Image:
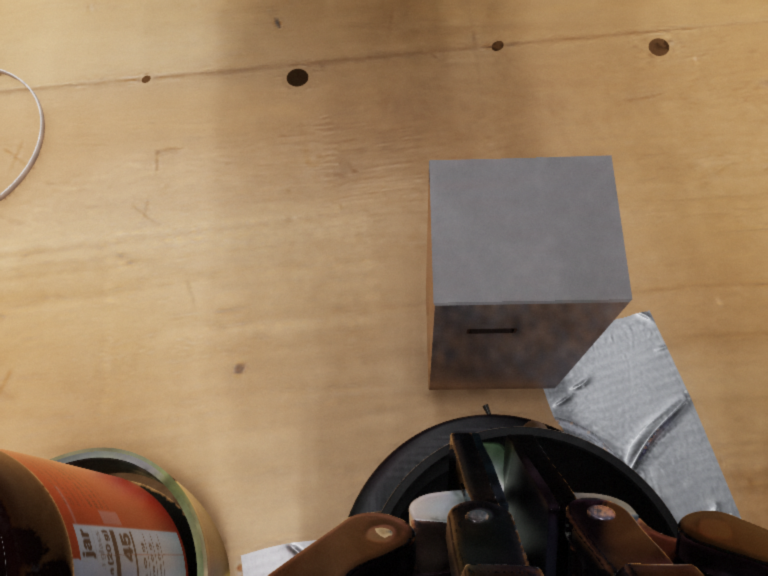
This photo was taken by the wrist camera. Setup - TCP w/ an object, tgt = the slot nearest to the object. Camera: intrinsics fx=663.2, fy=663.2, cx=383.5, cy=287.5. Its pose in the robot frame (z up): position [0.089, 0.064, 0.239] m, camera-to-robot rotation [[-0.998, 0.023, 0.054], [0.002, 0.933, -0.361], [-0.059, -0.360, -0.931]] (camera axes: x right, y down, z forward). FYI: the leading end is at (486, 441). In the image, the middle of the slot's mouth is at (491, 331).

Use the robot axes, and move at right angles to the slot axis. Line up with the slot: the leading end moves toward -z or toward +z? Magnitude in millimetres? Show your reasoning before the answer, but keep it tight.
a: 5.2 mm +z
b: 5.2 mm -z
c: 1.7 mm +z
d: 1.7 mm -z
Move to the right ≈ 3.0 mm, along [-0.99, 0.00, 0.10]
Move away from the viewer ≈ -5.0 mm, along [-0.10, 0.00, -0.99]
z: 3.0 × 0.1 + -5.0 × -0.99 = 5.2 mm
=> a
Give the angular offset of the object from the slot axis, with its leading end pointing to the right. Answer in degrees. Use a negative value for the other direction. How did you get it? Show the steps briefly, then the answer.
Leading end at (486, 441)
10 mm back along its center line: (488, 482)
If it were straight, that would be at (489, 482)
The difference has a component of 1.0 px to the left
At about 4.02 px/mm, that's 1.0 / 4.02 = 0.2 mm
Its tail end leans asin(0.2 / 10) = 1° that way, so its leading end points to the right
=> 1
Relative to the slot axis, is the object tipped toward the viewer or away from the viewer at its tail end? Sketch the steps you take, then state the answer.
If it were straight, the object would be seen about 82° from end-on
It's seen about 90° from end-on
Its tail end leans 90 - 82 = 8° away from the viewer, so its leading end points toward the viewer
=> away
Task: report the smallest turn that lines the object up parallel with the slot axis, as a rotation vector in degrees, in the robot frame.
[8, 0, 1]
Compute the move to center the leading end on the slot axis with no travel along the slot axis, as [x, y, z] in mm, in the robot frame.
[-2.4, 0.0, 5.2]
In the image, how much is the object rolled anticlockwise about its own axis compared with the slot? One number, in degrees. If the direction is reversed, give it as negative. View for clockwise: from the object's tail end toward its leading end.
-3
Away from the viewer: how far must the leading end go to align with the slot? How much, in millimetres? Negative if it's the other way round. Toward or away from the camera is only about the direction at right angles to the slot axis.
-5.0
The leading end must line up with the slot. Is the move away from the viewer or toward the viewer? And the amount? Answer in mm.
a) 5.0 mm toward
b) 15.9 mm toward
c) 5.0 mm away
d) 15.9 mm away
a
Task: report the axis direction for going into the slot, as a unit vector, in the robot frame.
[0.00, -1.00, 0.00]
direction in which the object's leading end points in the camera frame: [0.00, -0.98, 0.22]
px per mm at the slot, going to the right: 3.8
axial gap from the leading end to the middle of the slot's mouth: 27.9 mm
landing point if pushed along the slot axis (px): (480, 337)
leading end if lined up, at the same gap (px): (498, 438)
